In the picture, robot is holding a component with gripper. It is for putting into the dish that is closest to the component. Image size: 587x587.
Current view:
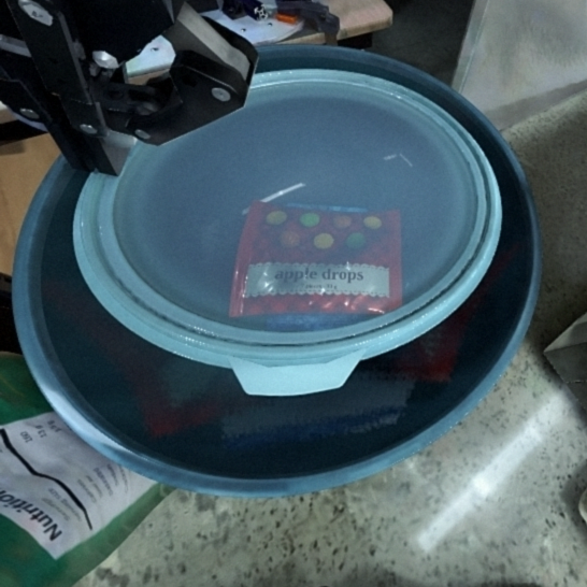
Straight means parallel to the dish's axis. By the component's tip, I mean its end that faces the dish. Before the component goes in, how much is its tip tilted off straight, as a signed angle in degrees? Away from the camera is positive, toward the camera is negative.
-11°

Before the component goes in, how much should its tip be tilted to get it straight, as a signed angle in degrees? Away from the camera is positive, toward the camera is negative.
+11°

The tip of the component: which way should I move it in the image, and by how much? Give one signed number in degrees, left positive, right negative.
-3°
